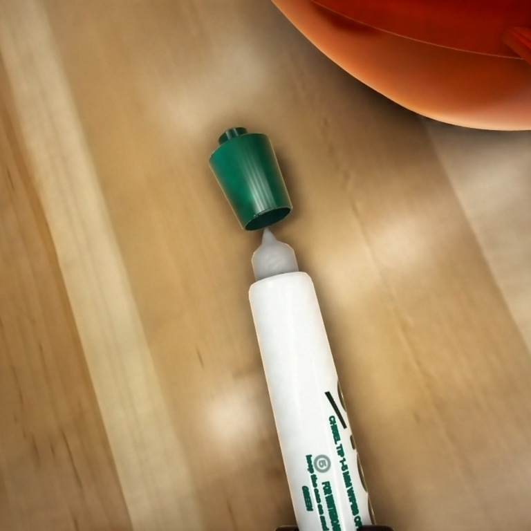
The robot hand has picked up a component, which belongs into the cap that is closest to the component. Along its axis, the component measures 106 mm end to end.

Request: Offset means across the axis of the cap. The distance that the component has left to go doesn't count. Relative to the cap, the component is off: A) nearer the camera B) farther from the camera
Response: A
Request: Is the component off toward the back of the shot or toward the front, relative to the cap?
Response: Toward the front
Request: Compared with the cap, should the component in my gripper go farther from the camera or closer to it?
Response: It should go farther from the camera.
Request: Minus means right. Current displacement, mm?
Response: 1.5 mm
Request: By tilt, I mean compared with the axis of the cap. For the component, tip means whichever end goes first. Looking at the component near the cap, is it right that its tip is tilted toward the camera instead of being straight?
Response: No
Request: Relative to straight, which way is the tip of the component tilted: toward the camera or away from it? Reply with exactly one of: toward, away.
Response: away
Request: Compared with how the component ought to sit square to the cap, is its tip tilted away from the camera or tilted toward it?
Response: Away from the camera
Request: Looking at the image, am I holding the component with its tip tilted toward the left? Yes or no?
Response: No
